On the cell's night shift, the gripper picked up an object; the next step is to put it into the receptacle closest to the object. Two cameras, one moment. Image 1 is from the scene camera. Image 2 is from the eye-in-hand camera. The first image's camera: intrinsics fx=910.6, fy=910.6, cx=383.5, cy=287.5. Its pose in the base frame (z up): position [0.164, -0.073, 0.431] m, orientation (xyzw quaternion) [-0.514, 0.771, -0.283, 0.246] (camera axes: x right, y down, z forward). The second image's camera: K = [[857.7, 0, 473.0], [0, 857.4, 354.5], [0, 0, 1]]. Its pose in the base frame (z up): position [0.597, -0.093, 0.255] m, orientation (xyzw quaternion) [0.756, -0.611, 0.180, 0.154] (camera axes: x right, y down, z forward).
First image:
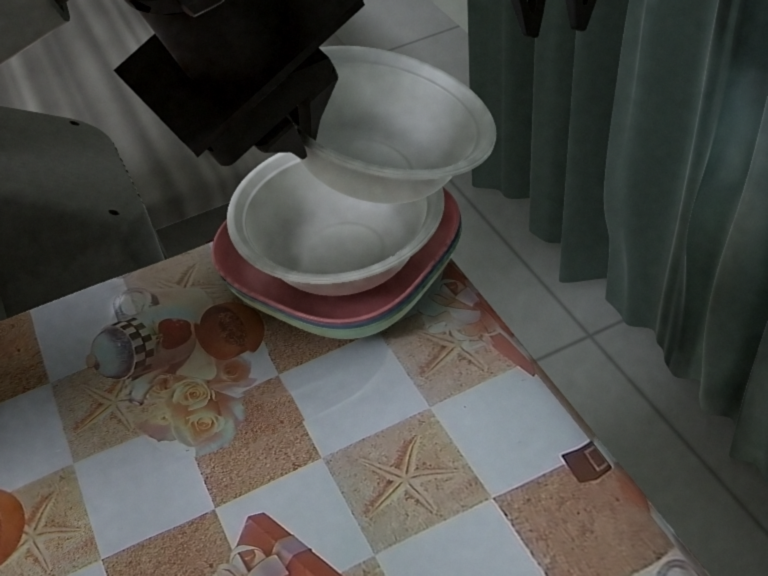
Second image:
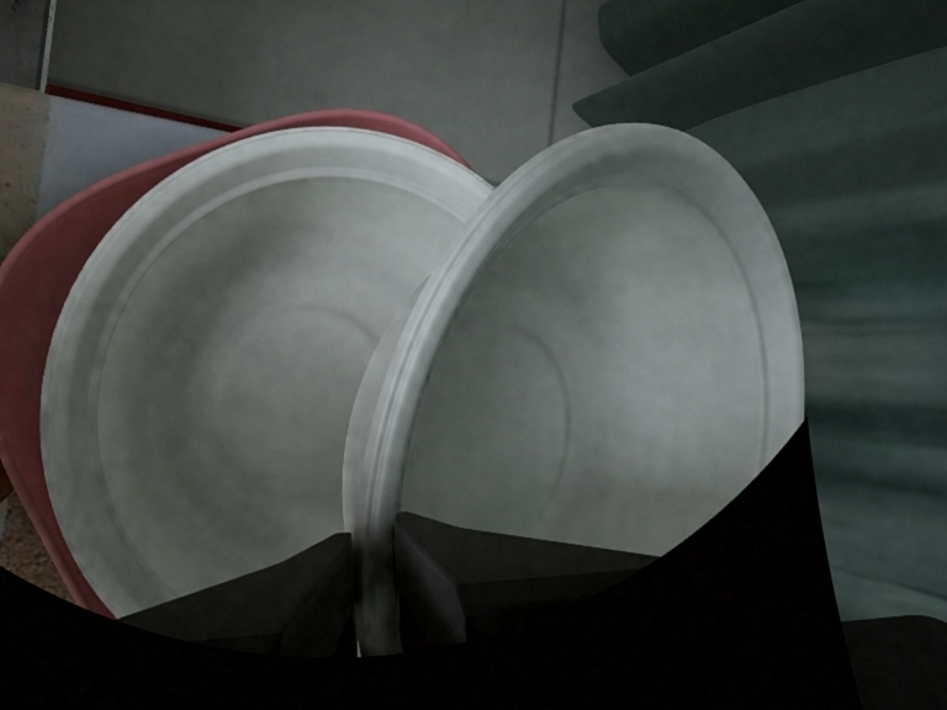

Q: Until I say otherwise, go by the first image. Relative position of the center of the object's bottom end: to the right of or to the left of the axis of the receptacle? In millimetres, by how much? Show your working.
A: Leading end at [367, 164], receptacle at [334, 201]
Gap along the axis ≈ 21.1 mm
Pushed straight in, it lands at [370, 190]
Its miss has a component of 37.3 px to the right
Scale that way ≈ 1.58 px/mm
Offset = 37.3 / 1.58 = 23.6 mm
Answer: right, 23.6 mm

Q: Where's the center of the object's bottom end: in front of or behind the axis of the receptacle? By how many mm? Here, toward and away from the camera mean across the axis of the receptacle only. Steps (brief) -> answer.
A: The first image: leading end at [367, 164], receptacle at [334, 201]
The second image: leading end at [488, 440], receptacle at [360, 413]
Let g be the gap along the axis, d the offset away from the first image's camera, and s the offset to the right in the first image
s ≈ 23.5 mm
In the first image it looks 19.1 mm out along the axis: 0.76 g + 0.64 d - 0.02 s = 19.1
In the second image it looks -0.1 mm across the axis (down is positive): -0.98 d + 0.21 s = -0.1
Solving: g = 21.4 mm, d = 5.1 mm
Answer: behind, 5.1 mm

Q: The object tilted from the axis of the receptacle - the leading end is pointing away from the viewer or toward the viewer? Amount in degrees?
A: toward, 2°

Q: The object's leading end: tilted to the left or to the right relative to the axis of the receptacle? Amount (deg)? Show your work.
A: Leading end at [367, 164]
30 mm back along its center line: [378, 123]
If it were straight, that would be at [362, 124]
The difference has a component of 15.9 px to the right
At about 1.68 px/mm, that's 15.9 / 1.68 = 9.5 mm
Its rear end leans asin(9.5 / 30) = 18° that way, so its leading end points to the left
Answer: left, 18°
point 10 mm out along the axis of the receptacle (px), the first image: [332, 189]
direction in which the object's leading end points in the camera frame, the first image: [-0.22, 0.73, 0.65]
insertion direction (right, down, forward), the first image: [0.09, 0.69, 0.72]
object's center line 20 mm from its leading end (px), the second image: [554, 458]
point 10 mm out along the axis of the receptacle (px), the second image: [375, 416]
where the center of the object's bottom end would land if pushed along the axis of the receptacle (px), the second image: [448, 431]

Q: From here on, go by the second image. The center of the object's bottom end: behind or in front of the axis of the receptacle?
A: behind
